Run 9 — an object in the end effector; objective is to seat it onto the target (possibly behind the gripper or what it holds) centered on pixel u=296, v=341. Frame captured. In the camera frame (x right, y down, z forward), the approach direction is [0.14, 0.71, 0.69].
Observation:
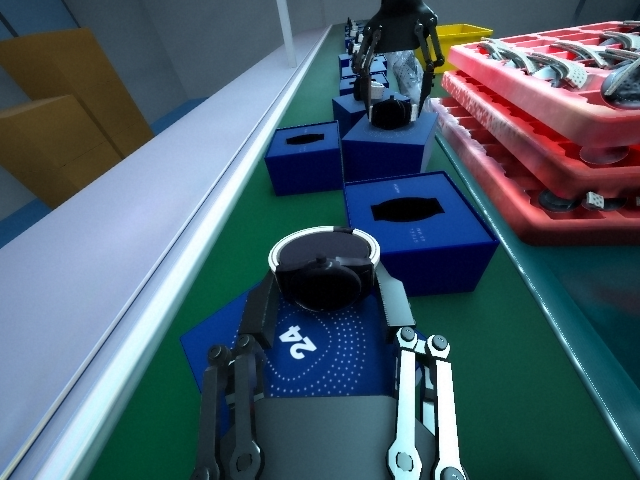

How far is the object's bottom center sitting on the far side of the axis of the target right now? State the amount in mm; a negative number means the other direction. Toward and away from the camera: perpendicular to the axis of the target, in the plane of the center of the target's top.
6
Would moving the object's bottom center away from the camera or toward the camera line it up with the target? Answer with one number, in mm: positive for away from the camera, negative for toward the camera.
-6
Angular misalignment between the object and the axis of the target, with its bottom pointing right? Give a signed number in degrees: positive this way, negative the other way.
-4
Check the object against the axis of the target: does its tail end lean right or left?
Right
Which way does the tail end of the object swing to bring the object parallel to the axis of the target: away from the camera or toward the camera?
Toward
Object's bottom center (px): (328, 308)
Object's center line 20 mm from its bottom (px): (325, 289)
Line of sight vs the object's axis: 36 degrees
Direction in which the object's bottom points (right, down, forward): [0.11, 0.78, 0.62]
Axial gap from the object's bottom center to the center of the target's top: 13 mm
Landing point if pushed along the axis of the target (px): (330, 317)
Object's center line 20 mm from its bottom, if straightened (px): (324, 292)
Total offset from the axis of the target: 28 mm
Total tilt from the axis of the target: 6 degrees
